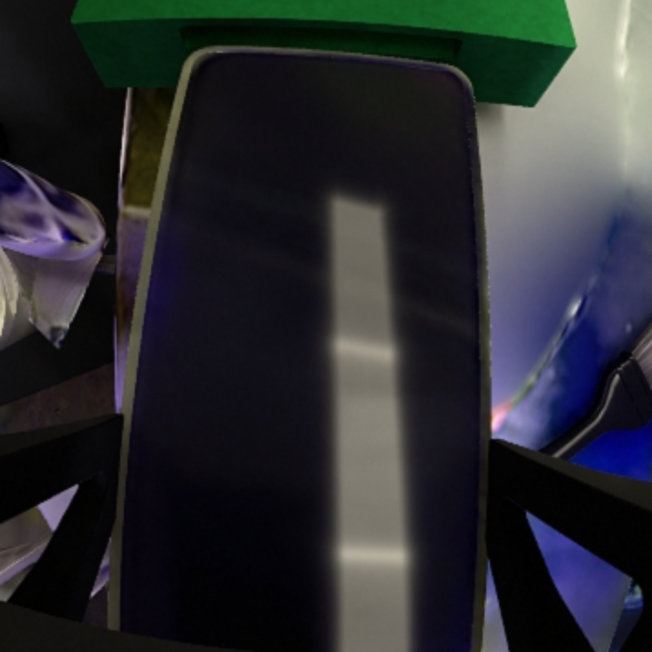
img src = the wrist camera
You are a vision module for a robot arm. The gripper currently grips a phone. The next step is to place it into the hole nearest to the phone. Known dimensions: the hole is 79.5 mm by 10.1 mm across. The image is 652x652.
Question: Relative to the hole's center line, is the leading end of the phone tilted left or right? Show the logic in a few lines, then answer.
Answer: Leading end at (329, 59)
50 mm back along its center line: (318, 225)
If it were straight, that would be at (324, 230)
The difference has a component of 5.7 px left
At about 4.23 px/mm, that's 5.7 / 4.23 = 1.3 mm
Its tail end leans asin(1.3 / 50) = 1° that way, so its leading end points right
Answer: Right
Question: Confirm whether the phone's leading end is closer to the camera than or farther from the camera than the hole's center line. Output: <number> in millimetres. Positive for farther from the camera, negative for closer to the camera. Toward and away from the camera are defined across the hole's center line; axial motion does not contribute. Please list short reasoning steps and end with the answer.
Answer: Leading end at (329, 59), hole at (320, 39)
Gap along the axis ≈ 5.5 mm
Pushed straight in, it lands at (330, 44)
Its miss has a component of 4.7 px farther from the camera
Scale that way ≈ 2.17 px/mm
Offset = 4.7 / 2.17 = 2.2 mm
Answer: 2.2
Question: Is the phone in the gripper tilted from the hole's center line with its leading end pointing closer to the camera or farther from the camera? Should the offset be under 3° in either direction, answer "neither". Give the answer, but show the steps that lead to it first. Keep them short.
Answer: Leading end at (329, 59)
50 mm back along its center line: (318, 225)
If it were straight, that would be at (324, 230)
The difference has a component of 4.4 px closer to the camera
At about 1.37 px/mm, that's 4.4 / 1.37 = 3.2 mm
Its tail end leans asin(3.2 / 50) = 4° that way, so its leading end points farther from the camera
Answer: Farther
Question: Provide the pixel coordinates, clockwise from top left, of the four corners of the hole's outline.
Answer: (177, 26), (464, 39), (455, 60), (184, 47)
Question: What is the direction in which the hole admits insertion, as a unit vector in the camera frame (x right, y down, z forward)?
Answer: [0.03, -0.95, 0.30]
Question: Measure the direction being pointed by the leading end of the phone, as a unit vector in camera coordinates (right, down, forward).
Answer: [0.05, -0.93, 0.36]
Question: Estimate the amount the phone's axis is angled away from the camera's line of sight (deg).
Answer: 50°
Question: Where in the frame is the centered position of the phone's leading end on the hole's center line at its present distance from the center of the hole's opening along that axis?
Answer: (320, 54)
